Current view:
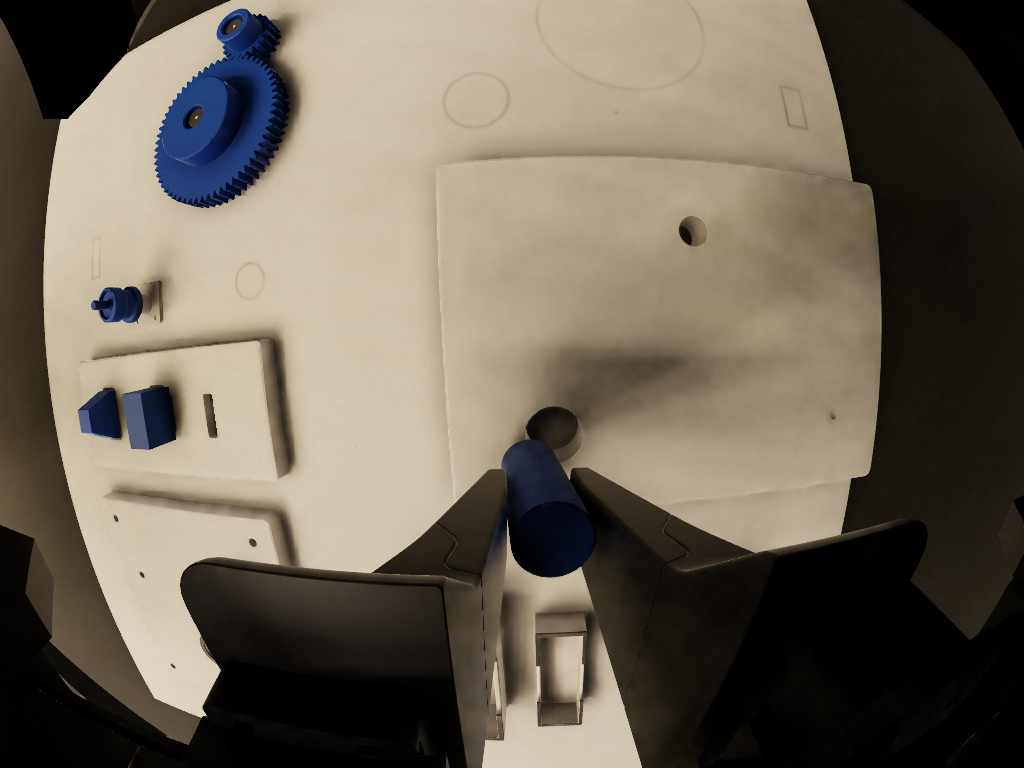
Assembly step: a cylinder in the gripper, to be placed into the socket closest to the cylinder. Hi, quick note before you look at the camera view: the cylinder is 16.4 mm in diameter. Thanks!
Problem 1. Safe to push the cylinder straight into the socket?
No. Swing the cylinder's tail end 6° left, pivoting on its leading end. Shift the cylinder 7.8 mm right and 8.2 mm to the near side. Then slide it straight in.
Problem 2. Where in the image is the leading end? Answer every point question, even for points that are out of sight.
(529, 466)
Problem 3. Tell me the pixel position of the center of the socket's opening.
(554, 435)
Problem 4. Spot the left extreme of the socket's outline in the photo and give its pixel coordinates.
(524, 437)
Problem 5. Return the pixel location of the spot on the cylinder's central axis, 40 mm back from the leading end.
(547, 522)
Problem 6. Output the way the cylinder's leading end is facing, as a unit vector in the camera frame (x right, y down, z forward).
[-0.06, -0.12, 0.99]
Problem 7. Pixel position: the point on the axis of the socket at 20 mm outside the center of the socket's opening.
(557, 455)
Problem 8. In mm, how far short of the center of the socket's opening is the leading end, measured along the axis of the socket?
Can't tell exactly when looking along the axis: probably 0 to 6 mm. A look from the side would settle it.
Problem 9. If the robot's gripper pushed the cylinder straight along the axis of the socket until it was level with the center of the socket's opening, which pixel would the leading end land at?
(529, 463)
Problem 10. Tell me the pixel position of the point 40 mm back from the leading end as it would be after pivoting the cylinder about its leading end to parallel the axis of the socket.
(528, 527)
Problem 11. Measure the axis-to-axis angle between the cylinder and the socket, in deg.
6°
